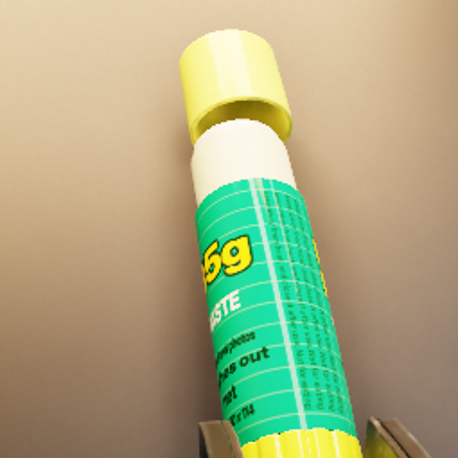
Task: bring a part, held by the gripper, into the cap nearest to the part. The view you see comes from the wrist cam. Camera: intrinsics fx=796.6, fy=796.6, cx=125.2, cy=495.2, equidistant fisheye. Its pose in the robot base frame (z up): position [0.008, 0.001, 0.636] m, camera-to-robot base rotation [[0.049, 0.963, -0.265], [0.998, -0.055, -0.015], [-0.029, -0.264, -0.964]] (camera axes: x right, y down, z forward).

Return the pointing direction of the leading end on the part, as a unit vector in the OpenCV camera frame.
[-0.07, -0.94, 0.34]
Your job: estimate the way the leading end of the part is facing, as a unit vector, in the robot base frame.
[-1.00, -0.02, -0.08]
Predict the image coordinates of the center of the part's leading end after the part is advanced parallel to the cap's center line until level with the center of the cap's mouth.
(232, 126)
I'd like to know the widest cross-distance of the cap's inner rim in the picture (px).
96 px
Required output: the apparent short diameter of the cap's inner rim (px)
60 px
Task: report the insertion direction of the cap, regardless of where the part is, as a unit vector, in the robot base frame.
[-1.00, -0.03, 0.00]
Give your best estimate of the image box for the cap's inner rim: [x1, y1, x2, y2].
[195, 100, 288, 160]
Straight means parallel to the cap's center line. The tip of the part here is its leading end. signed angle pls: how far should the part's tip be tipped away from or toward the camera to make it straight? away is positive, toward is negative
-4°
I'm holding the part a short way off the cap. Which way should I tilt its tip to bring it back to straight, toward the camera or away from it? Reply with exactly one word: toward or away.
toward
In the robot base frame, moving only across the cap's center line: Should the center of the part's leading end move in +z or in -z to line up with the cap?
-z
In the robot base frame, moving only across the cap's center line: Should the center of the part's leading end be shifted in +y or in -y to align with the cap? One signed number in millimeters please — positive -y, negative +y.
-3
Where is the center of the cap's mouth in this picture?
(241, 131)
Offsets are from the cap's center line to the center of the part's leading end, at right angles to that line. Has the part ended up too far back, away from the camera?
No
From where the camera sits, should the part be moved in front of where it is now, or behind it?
behind
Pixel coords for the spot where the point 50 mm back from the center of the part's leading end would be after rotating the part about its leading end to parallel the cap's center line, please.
(265, 301)
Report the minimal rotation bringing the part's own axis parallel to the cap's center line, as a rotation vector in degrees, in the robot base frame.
[0, 4, 0]
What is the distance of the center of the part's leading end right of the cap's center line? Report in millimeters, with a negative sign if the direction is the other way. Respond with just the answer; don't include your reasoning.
-2
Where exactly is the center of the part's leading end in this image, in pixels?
(236, 149)
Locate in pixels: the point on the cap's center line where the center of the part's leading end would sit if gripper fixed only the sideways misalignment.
(246, 154)
